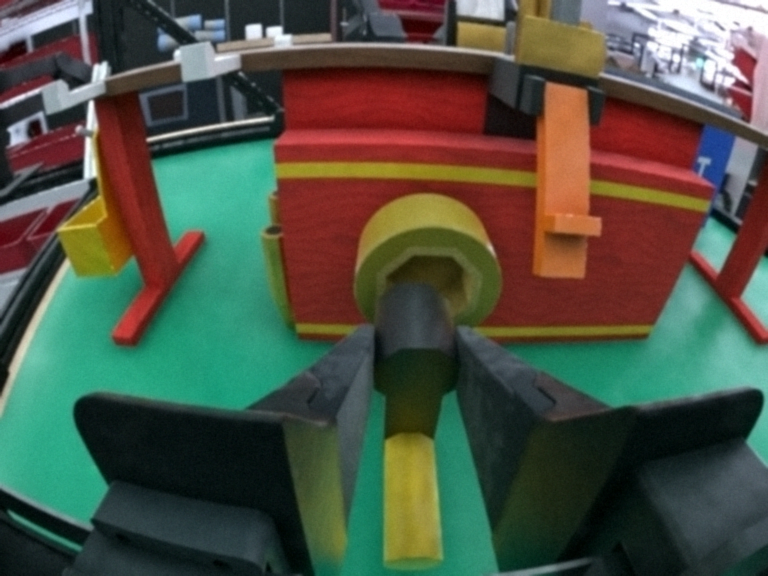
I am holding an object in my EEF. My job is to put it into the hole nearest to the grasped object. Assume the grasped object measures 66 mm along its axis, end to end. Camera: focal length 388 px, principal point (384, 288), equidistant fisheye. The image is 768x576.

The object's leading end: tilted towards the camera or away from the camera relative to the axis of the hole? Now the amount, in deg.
1.4 deg away
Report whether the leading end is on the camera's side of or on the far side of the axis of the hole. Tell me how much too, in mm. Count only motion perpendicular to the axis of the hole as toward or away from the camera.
1.4 mm to the far side
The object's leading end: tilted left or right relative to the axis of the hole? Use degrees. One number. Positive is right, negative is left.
-0.7
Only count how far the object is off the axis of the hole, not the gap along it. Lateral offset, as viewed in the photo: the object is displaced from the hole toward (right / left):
Left
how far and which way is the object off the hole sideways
6.1 mm left
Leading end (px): (411, 311)
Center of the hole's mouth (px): (428, 292)
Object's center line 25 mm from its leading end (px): (416, 373)
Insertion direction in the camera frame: [0.01, -0.61, 0.80]
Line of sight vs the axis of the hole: 38.3 deg
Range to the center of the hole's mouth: 12.3 cm
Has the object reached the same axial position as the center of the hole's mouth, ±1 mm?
No
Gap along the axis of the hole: 7.0 mm
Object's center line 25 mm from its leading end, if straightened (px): (415, 374)
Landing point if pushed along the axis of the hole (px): (410, 297)
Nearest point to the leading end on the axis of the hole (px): (430, 306)
